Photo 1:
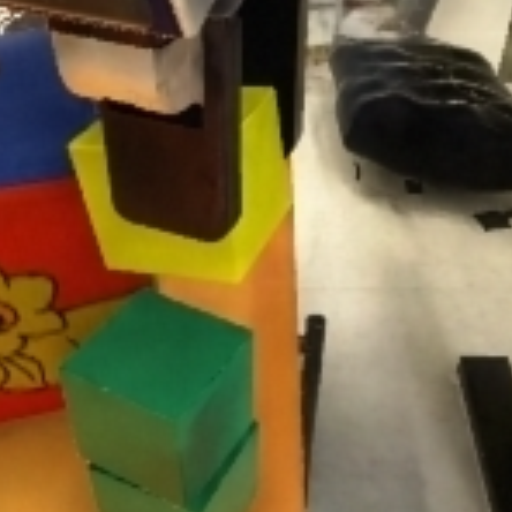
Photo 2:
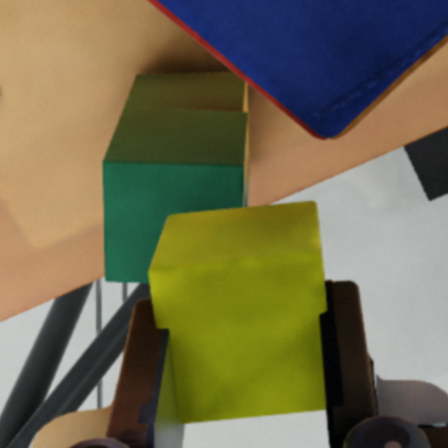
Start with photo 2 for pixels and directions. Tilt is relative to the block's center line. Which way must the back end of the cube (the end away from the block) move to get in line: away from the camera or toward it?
Away from the camera
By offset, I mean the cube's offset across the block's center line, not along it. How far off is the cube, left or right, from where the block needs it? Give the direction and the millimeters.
17 mm right
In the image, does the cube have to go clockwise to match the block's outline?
Yes.
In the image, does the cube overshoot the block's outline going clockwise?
No.
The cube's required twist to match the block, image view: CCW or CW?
CW
